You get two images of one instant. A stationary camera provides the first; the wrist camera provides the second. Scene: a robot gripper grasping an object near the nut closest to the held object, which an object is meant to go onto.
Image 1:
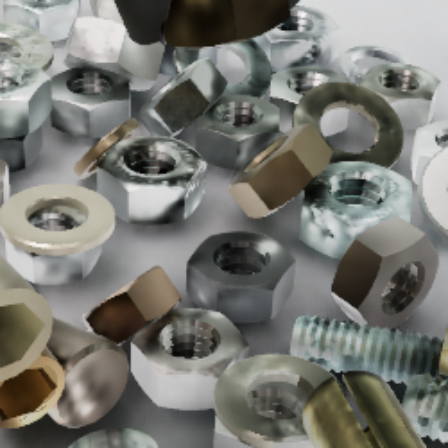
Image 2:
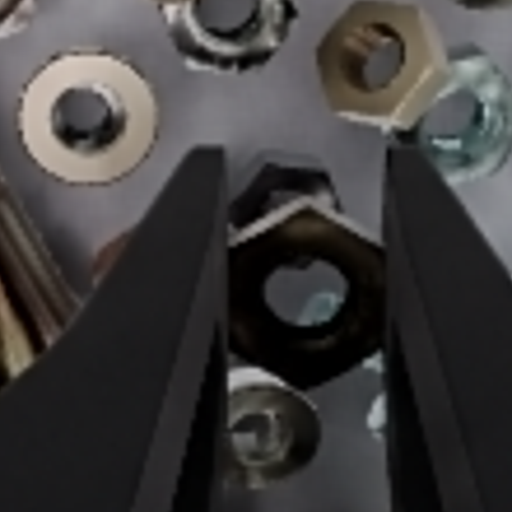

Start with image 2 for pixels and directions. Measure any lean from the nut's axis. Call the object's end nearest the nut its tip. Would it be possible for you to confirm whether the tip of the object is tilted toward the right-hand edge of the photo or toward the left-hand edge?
It is tilted toward the right-hand edge.
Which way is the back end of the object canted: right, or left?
It's canted left.
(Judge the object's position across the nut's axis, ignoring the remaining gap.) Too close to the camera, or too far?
Too close.
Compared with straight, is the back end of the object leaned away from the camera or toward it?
Toward the camera
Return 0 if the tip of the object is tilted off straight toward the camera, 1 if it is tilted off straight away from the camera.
1
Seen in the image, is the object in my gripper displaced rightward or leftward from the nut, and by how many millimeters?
Leftward, 0.8 mm
